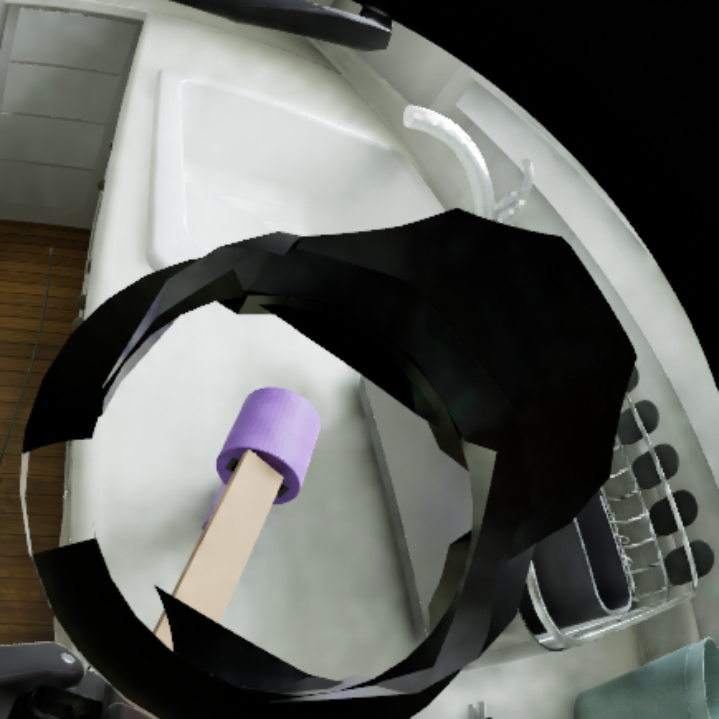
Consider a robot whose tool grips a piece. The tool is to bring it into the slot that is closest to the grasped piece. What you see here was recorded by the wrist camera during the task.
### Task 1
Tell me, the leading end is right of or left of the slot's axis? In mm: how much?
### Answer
Right, 0.7 mm

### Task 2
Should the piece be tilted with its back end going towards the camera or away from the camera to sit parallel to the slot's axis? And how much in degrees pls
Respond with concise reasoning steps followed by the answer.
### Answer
Leading end at (263, 465)
50 mm back along its center line: (222, 553)
If it were straight, that would be at (228, 555)
The difference has a component of 0.0 px away from the camera
At about 1.03 px/mm, that's 0.0 / 1.03 = 0.0 mm
Its back end leans asin(0.0 / 50) = 0° that way
=> 0 degrees

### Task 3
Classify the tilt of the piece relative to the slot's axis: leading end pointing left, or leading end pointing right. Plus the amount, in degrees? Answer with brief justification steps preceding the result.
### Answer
Leading end at (263, 465)
50 mm back along its center line: (222, 553)
If it were straight, that would be at (228, 555)
The difference has a component of 6.6 px left
At about 2.41 px/mm, that's 6.6 / 2.41 = 2.7 mm
Its back end leans asin(2.7 / 50) = 3° that way, so its leading end points right
=> Right, 3 degrees

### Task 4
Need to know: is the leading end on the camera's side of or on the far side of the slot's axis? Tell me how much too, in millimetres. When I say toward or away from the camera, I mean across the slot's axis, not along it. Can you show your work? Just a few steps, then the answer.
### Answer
Leading end at (263, 465), slot at (257, 478)
Gap along the axis ≈ 1.9 mm
Pushed straight in, it lands at (265, 462)
Its miss has a component of 17.4 px towards the camera
Scale that way ≈ 1.22 px/mm
Offset = 17.4 / 1.22 = 14.3 mm
=> Camera's side, 14.3 mm

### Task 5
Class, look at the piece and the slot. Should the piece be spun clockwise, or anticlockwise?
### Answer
anticlockwise

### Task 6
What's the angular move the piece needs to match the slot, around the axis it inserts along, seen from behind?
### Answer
12 degrees counterclockwise
